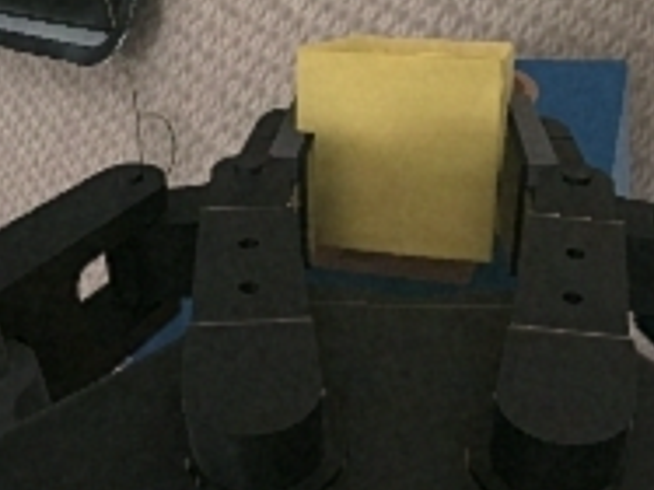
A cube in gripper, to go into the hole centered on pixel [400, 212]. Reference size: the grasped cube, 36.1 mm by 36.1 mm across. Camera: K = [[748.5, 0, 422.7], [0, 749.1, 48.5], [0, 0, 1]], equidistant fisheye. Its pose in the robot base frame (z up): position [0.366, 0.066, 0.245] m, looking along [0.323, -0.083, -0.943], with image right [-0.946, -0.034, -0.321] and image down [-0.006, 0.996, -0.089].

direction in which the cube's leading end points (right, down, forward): [-0.04, 1.00, 0.08]

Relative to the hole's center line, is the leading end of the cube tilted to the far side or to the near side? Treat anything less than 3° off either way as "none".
near side

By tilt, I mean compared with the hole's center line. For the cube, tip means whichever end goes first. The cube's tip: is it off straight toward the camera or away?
Toward, by 18°.

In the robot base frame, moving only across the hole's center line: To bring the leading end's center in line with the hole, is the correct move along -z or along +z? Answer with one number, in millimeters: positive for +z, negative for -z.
-17

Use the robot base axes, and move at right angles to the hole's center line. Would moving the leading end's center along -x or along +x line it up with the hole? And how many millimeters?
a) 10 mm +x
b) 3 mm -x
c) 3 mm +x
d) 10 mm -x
a
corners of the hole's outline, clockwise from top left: [357, 165], [495, 173], [455, 271], [297, 253]

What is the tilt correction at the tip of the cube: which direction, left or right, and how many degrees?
Right, 11°

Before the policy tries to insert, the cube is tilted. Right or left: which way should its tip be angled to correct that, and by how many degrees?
Right, 11 degrees

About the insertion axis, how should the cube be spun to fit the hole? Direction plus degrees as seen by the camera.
CW 9°
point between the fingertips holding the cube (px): [412, 145]

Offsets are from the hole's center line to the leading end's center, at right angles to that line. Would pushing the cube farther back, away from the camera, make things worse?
No

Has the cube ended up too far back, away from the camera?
No

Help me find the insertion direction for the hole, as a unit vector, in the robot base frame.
[0.00, 0.87, -0.49]

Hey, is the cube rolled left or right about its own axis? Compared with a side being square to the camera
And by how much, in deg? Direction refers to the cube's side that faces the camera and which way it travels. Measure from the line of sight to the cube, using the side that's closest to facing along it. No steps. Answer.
left, 10°
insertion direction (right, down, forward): [0.13, 0.91, 0.39]

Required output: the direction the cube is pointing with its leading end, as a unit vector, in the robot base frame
[0.06, 0.99, -0.15]
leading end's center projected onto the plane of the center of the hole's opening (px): [417, 269]
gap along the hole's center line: 12 mm

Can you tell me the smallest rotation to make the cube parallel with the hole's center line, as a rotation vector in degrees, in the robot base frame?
[-21, 2, 3]
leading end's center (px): [409, 224]

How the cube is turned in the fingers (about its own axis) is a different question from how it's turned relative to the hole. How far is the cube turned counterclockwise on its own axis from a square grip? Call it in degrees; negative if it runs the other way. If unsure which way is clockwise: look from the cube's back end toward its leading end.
-10
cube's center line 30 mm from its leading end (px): [415, 76]
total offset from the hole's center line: 22 mm
